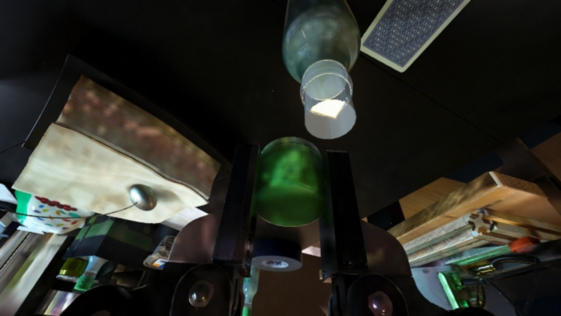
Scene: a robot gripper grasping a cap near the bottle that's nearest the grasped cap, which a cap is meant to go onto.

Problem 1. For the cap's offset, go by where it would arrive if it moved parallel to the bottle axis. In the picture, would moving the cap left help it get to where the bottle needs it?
No
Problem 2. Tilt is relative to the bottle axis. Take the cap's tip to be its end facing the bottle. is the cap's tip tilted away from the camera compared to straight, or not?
yes
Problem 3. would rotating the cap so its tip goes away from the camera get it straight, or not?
no
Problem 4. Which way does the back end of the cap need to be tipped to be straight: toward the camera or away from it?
The back end needs to be tipped away from the camera.
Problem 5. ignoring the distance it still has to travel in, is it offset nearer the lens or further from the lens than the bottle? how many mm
further from the lens, 7.1 mm
